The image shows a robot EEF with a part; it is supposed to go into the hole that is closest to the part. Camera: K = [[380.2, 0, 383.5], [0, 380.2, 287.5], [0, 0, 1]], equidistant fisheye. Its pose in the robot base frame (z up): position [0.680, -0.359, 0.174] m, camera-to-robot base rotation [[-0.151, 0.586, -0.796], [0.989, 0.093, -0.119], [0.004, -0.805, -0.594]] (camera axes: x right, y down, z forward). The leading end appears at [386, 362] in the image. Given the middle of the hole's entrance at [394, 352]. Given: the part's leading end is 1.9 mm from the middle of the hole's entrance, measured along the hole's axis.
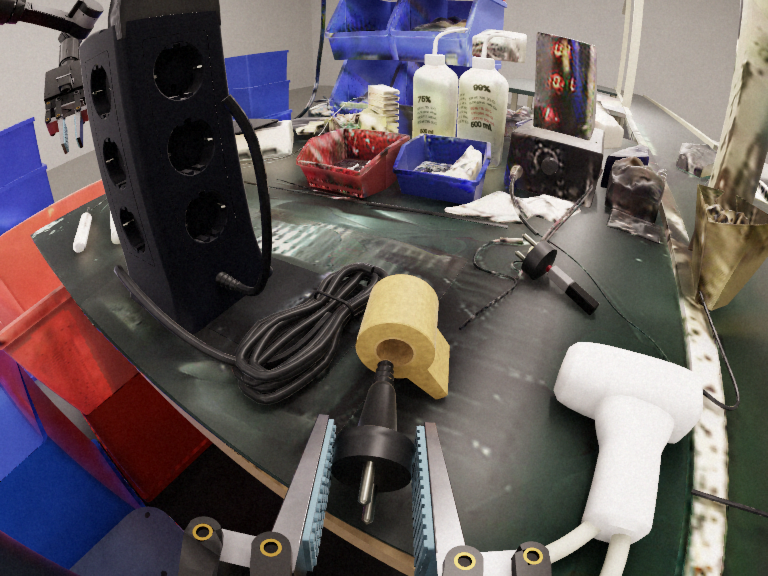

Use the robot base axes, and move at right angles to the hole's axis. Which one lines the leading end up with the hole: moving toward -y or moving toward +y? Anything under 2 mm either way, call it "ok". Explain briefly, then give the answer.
Move to the right ≈ 3.4 mm, along [0.00, 0.99, -0.11]
Move further from the camera ≈ -6.1 mm, along [0.00, -0.11, -0.99]
y: 3.4 × 0.99 + -6.1 × -0.11 = 4.0 mm
Answer: +y
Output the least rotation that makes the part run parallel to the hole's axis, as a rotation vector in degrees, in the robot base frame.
[0, 2, -3]
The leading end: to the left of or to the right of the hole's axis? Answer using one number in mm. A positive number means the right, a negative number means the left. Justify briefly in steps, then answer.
Leading end at [386, 362], hole at [394, 352]
Gap along the axis ≈ 1.9 mm
Pushed straight in, it lands at [386, 359]
Its miss has a component of 6.8 px to the left
Scale that way ≈ 1.97 px/mm
Offset = 6.8 / 1.97 = 3.5 mm
Answer: -3.5
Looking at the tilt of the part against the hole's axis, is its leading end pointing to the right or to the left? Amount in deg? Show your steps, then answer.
Leading end at [386, 362]
50 mm back along its center line: [375, 444]
If it were straight, that would be at [368, 446]
The difference has a component of 6.0 px to the right
At about 2.38 px/mm, that's 6.0 / 2.38 = 2.5 mm
Its back end leans asin(2.5 / 50) = 3° that way, so its leading end points to the left
Answer: 3° left
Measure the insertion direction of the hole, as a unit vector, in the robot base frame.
[-1.00, 0.00, 0.00]
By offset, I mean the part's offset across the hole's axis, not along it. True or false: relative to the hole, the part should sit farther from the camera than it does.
False
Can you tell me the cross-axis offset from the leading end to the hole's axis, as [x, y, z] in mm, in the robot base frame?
[0.0, 4.1, 5.6]
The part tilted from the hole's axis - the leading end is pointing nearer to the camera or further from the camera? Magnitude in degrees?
3° further
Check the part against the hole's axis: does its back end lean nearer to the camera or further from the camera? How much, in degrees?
3° nearer
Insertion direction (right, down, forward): [0.15, -0.59, 0.80]
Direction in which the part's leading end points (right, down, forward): [0.10, -0.56, 0.83]
